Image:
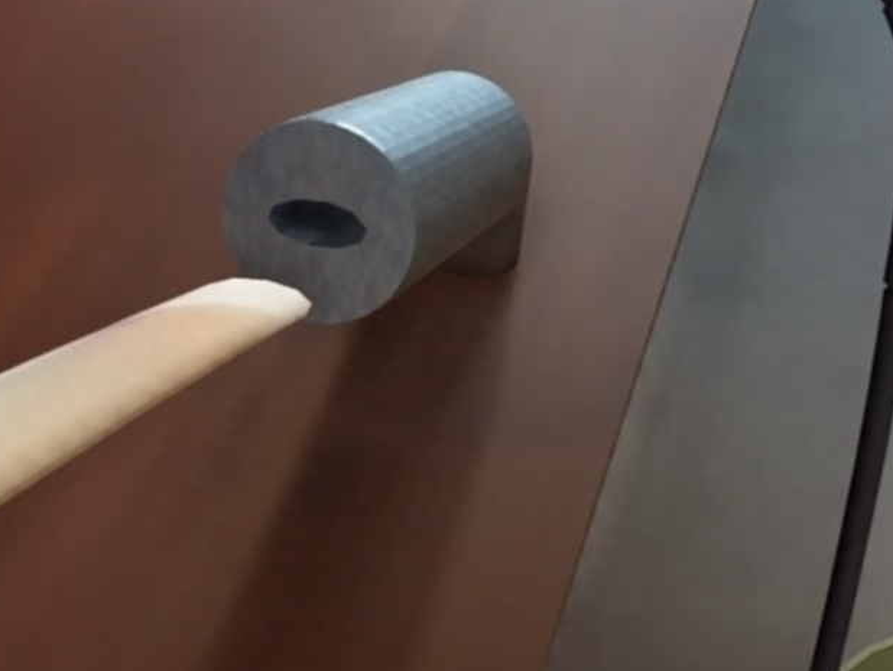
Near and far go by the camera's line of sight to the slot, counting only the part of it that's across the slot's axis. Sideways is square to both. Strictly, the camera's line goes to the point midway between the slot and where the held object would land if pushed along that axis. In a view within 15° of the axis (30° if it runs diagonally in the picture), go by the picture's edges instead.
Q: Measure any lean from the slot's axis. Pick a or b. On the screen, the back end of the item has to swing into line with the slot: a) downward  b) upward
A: a
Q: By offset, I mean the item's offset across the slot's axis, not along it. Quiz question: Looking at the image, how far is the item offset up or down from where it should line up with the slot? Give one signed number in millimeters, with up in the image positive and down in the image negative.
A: -3.5 mm
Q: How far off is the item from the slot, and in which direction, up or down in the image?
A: 3.5 mm down
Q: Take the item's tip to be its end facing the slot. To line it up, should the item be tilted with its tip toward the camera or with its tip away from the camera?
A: Tilt it 3° with its tip toward the camera.
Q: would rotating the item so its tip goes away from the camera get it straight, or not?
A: no
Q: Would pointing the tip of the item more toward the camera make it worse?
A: No
